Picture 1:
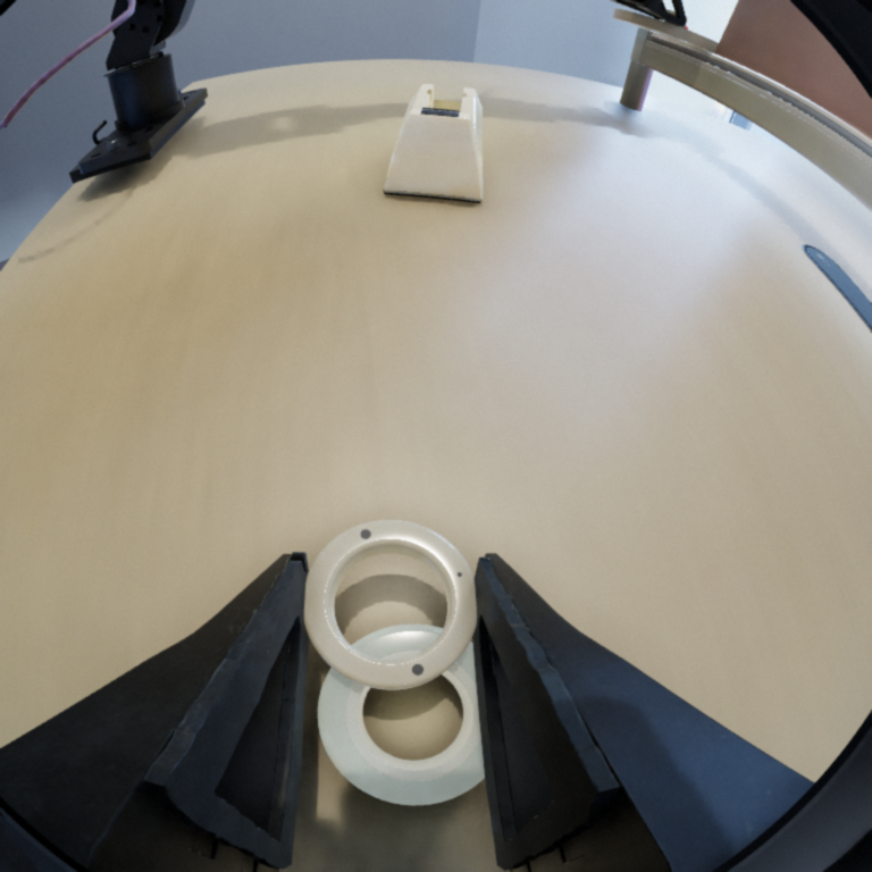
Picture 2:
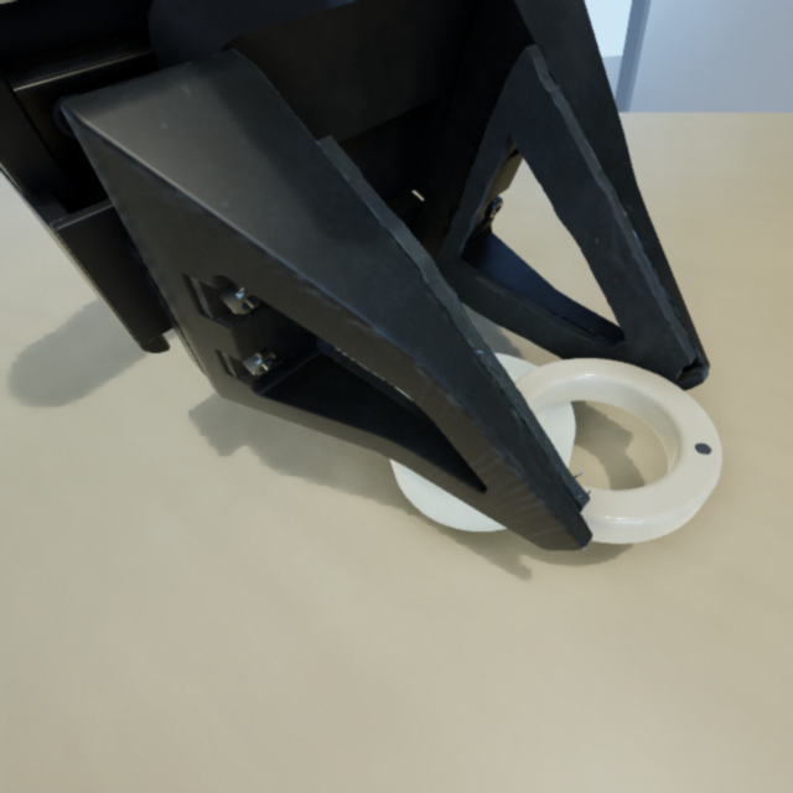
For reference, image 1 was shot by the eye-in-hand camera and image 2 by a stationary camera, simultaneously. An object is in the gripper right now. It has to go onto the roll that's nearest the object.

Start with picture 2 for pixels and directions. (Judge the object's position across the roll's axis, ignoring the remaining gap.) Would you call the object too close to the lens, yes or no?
Yes

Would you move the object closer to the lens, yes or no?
No

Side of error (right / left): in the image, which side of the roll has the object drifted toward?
Right
